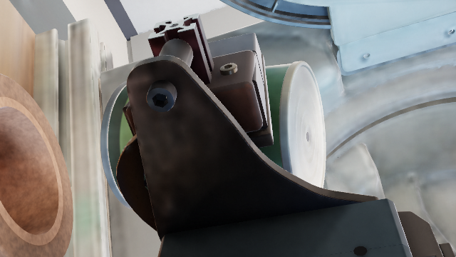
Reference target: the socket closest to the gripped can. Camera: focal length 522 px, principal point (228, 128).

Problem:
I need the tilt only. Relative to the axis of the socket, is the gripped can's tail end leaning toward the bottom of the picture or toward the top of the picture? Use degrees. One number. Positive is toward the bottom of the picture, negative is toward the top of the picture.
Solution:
11.7
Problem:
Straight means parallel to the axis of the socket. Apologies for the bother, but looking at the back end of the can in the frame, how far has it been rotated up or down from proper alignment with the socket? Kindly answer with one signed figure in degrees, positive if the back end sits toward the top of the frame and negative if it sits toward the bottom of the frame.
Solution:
-11.7°
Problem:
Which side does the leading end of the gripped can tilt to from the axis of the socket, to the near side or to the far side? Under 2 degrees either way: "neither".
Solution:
far side
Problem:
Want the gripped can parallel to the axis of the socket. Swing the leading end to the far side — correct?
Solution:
no
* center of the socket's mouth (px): (26, 169)
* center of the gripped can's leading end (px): (139, 144)
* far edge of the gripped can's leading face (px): (171, 138)
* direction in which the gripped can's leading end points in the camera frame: [-0.92, 0.05, 0.39]
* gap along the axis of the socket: 40.0 mm
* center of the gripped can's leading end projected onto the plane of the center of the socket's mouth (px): (28, 178)
